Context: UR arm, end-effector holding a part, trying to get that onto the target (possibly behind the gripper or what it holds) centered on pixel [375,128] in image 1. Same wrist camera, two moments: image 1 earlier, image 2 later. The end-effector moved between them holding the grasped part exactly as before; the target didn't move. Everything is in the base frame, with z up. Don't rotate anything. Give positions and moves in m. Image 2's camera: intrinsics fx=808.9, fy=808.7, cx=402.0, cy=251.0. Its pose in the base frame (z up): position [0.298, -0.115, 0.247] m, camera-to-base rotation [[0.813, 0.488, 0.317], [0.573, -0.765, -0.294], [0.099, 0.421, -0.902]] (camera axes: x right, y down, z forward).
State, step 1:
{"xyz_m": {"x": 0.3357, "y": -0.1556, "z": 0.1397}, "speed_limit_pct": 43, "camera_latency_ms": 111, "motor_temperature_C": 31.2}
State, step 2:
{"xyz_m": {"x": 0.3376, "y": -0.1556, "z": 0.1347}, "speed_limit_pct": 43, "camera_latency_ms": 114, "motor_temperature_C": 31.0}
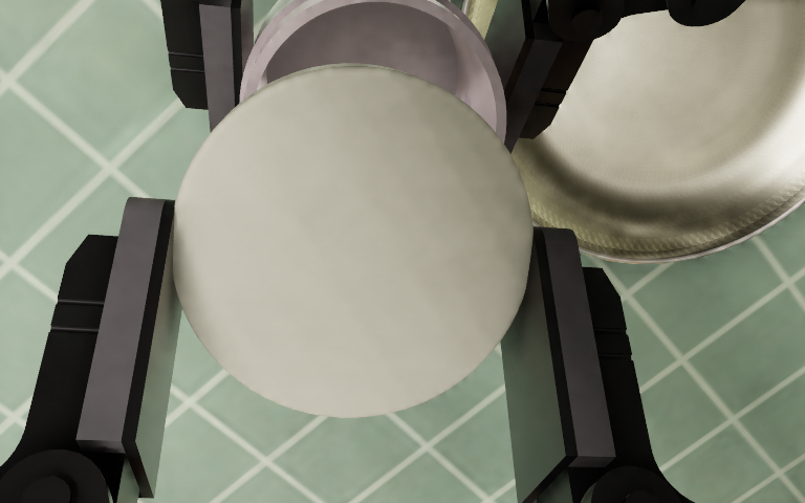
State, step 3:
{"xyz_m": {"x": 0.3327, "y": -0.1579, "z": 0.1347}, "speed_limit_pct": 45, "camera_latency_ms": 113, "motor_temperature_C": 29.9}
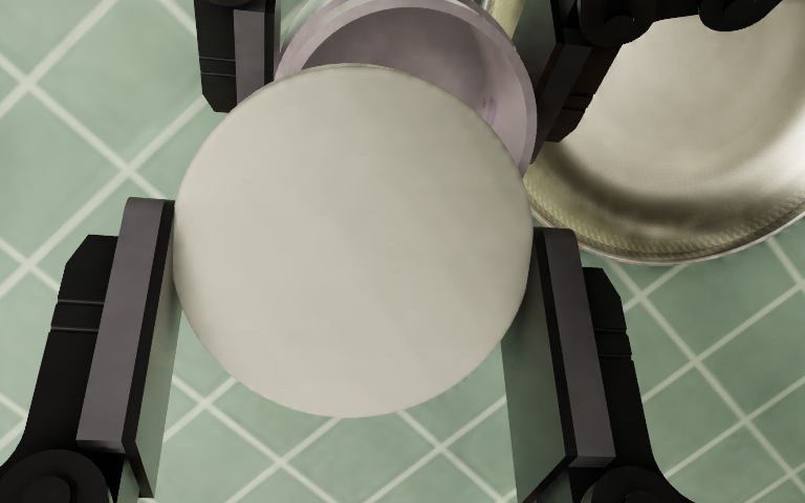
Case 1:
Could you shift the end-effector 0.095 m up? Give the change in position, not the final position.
{"x": 0.0000, "y": 0.0000, "z": 0.0950}
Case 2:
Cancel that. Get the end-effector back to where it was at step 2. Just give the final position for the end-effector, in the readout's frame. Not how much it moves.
{"x": 0.3376, "y": -0.1556, "z": 0.1347}
